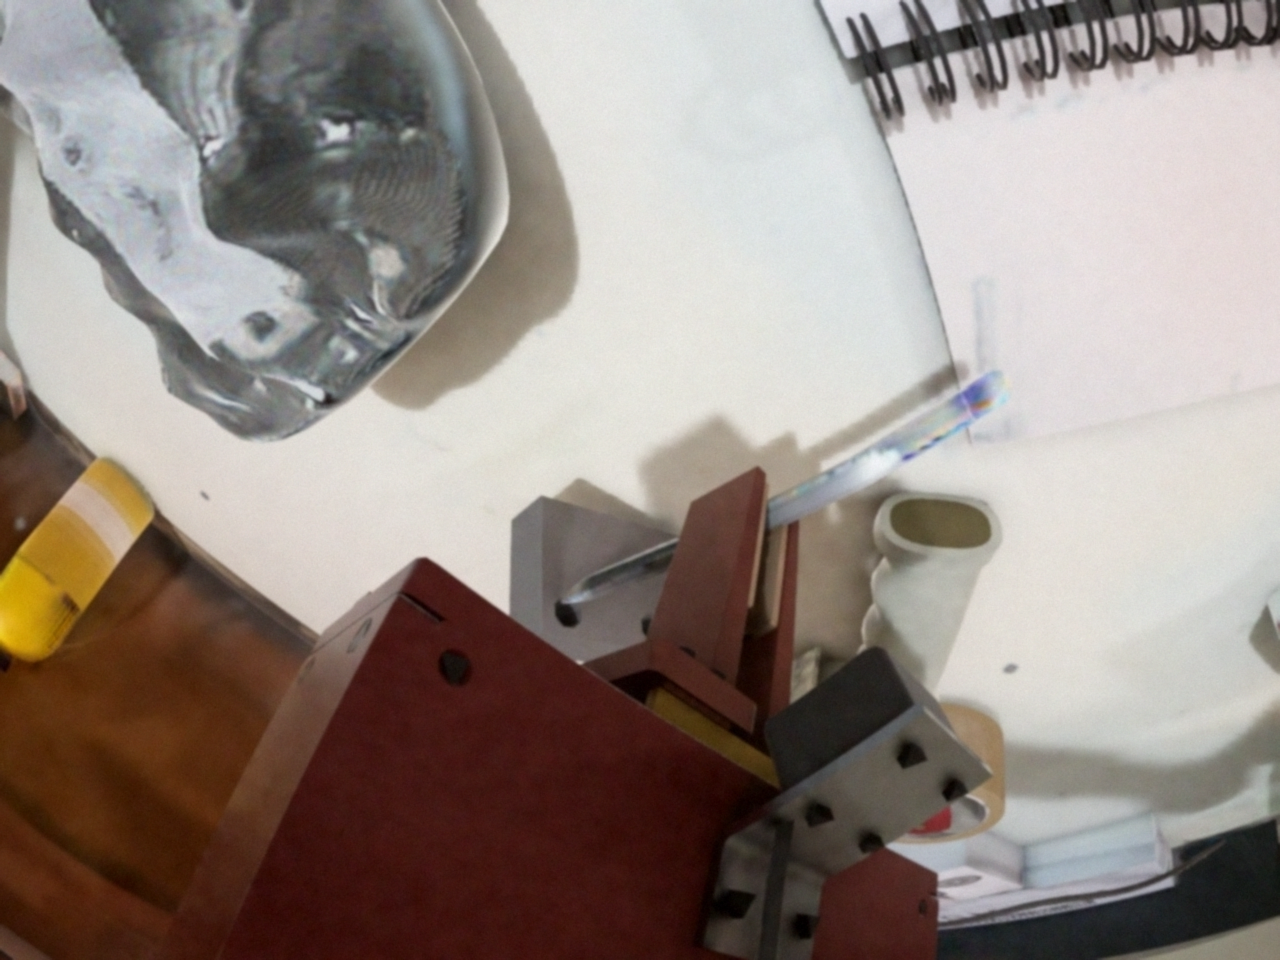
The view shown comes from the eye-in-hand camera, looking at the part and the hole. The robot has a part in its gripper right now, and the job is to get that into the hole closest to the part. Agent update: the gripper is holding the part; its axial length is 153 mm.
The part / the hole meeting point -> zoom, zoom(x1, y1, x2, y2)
zoom(500, 520, 630, 650)
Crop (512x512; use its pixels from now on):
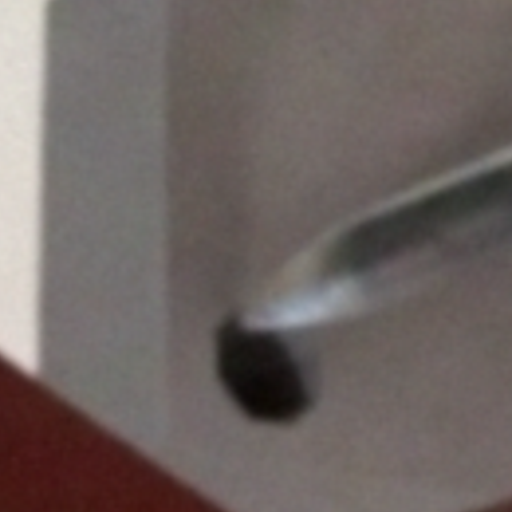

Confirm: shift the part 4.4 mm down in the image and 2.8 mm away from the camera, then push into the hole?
Not yet. Swing the part's back end 4° up in the image and 3° towards the camera, pivoting on its leading end. Then make that move, and push it straight in.
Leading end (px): (243, 319)
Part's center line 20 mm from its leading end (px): (392, 251)
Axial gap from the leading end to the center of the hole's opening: 3.6 mm
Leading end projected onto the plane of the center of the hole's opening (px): (221, 332)
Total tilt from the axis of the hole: 5°
